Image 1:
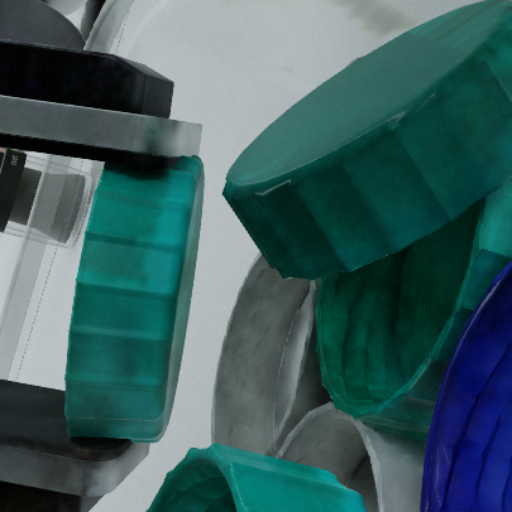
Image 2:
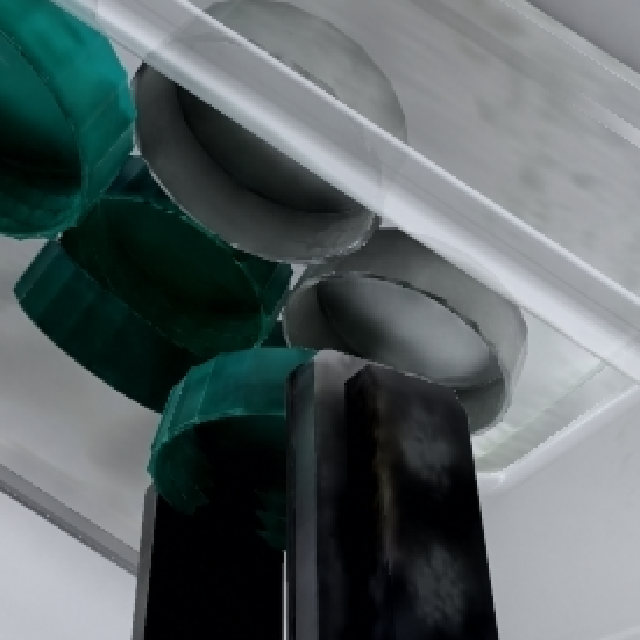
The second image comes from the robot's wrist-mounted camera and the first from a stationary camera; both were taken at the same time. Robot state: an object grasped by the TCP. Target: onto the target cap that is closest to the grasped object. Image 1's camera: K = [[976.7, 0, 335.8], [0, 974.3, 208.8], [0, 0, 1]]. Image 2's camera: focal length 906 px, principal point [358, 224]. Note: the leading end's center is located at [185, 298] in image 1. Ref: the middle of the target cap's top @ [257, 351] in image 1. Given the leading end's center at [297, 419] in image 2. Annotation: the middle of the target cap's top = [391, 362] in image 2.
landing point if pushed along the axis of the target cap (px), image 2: [335, 348]
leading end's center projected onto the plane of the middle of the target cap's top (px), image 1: [283, 322]
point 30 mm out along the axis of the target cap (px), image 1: [60, 305]
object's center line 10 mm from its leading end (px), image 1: [113, 288]

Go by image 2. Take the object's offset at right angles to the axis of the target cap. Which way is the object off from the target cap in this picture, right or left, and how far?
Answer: Left, 9.1 mm

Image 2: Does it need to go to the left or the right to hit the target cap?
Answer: right

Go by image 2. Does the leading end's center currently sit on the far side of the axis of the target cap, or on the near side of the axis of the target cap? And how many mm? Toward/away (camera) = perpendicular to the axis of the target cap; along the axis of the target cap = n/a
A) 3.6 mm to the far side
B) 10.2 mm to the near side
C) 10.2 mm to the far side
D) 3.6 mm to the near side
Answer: A

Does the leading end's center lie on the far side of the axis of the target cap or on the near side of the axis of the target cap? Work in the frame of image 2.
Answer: far side
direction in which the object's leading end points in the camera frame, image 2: [0.08, -0.71, 0.70]
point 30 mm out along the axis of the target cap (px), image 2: [315, 522]

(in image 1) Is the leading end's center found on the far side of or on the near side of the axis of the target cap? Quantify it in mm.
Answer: near side, 8.4 mm
